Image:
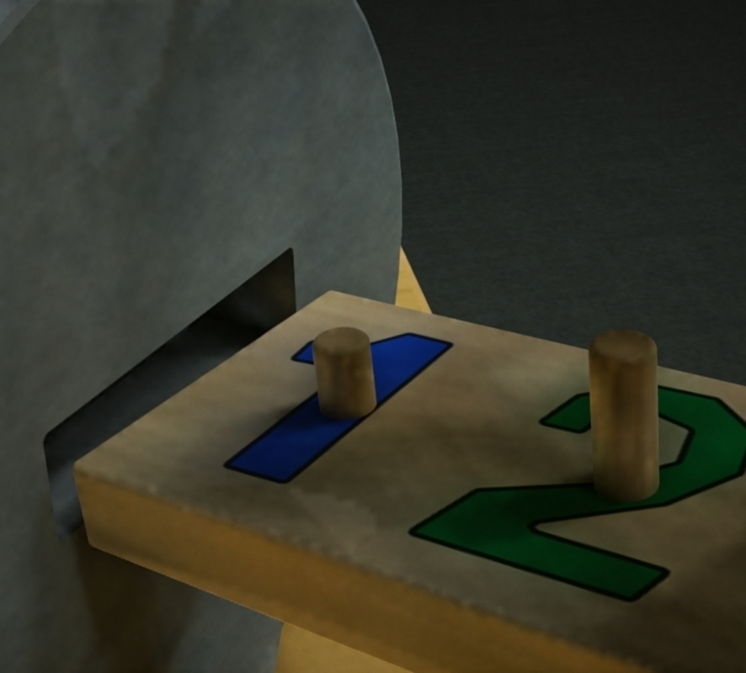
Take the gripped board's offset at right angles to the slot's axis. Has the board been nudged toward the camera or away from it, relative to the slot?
Away from it
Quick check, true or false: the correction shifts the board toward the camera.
True
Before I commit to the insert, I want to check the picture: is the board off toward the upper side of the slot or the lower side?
It's off toward the lower side in the picture.
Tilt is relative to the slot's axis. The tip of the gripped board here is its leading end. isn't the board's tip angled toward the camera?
no
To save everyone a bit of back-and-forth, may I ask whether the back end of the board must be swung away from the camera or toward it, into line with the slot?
Away
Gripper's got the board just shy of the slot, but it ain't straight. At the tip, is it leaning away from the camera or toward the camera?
Away
